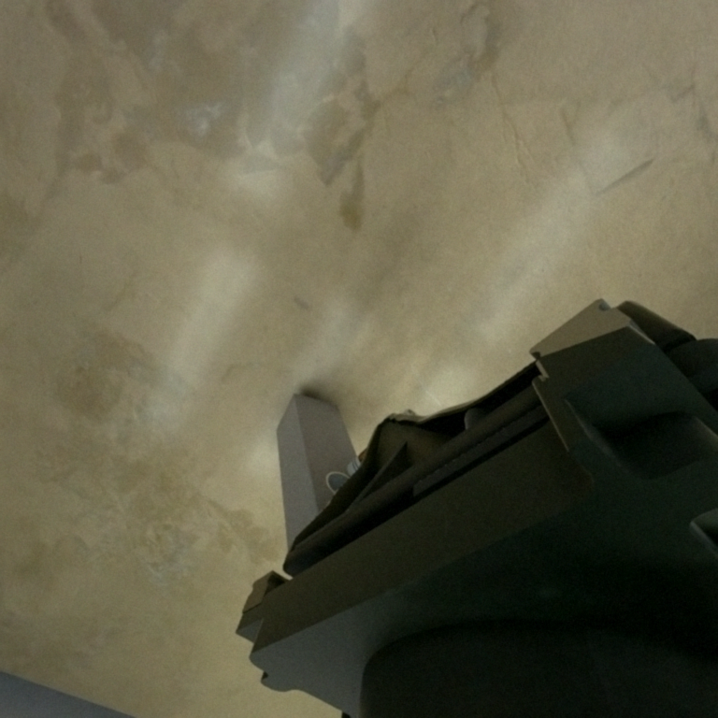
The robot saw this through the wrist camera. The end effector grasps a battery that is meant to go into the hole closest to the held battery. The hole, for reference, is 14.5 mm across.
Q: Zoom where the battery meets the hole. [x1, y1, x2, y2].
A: [300, 420, 400, 520]
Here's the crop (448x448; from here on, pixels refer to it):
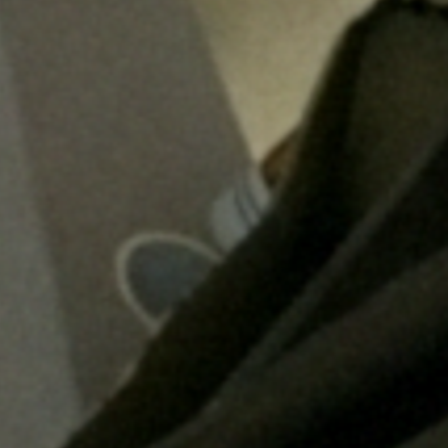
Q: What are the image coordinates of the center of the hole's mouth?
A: (186,290)
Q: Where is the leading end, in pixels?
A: (244,242)
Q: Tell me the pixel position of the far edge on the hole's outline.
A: (208,255)
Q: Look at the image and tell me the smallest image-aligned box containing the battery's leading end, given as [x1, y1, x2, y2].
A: [207, 202, 280, 284]
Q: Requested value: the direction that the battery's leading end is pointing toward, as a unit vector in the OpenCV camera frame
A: [-0.65, 0.71, 0.27]
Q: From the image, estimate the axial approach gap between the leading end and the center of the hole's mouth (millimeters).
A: 5 mm
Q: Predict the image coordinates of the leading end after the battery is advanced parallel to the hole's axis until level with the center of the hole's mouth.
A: (225,274)
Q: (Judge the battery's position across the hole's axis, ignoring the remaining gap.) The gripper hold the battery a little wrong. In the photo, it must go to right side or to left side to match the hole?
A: Left side
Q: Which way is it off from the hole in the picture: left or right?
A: Right
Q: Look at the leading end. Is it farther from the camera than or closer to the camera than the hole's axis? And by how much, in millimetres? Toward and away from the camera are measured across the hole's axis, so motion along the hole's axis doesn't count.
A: Farther, 6 mm
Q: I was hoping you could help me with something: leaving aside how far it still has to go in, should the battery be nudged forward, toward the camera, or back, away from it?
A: forward
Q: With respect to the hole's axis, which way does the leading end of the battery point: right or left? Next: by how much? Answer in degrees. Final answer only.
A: Left, 14°
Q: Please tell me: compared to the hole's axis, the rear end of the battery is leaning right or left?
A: Right
